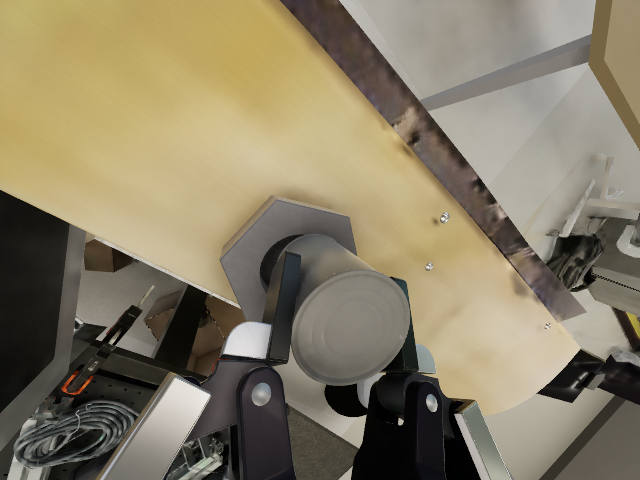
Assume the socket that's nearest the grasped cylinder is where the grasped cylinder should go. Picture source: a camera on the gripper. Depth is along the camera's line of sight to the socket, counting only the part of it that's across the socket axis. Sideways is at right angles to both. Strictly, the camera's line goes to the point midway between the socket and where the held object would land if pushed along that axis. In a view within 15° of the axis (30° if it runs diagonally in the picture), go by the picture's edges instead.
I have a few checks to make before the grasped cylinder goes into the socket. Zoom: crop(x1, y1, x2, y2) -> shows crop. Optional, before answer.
crop(180, 170, 400, 390)
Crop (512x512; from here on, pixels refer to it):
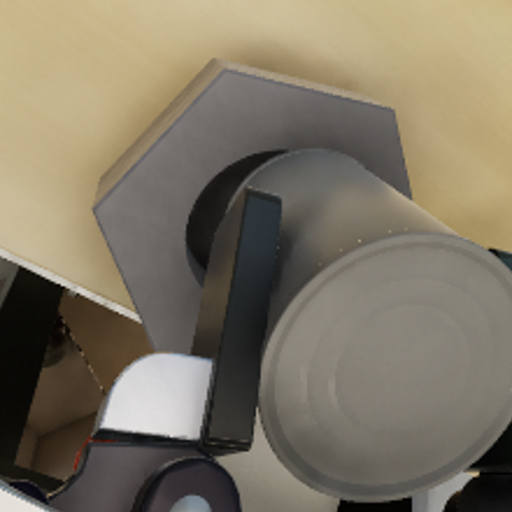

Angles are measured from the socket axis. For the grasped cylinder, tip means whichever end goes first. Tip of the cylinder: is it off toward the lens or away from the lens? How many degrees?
Away from the lens, 5°

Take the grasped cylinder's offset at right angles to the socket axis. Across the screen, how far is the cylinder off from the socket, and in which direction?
7.3 mm to the right

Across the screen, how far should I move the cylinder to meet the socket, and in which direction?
7.3 mm to the left

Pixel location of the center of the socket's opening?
[276, 235]

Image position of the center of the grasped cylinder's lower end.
[309, 232]

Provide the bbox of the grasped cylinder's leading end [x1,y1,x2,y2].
[221, 147, 389, 311]

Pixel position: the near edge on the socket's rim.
[232, 163]

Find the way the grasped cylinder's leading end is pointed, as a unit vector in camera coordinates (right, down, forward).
[-0.25, -0.21, 0.94]

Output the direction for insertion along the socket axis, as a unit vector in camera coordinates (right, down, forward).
[-0.29, -0.28, 0.91]

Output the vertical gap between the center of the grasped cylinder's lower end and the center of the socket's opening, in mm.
3.6 mm

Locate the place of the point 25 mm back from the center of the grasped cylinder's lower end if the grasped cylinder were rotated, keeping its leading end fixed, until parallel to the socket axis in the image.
[341, 280]

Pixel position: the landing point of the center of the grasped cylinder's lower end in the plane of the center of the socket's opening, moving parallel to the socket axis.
[305, 226]
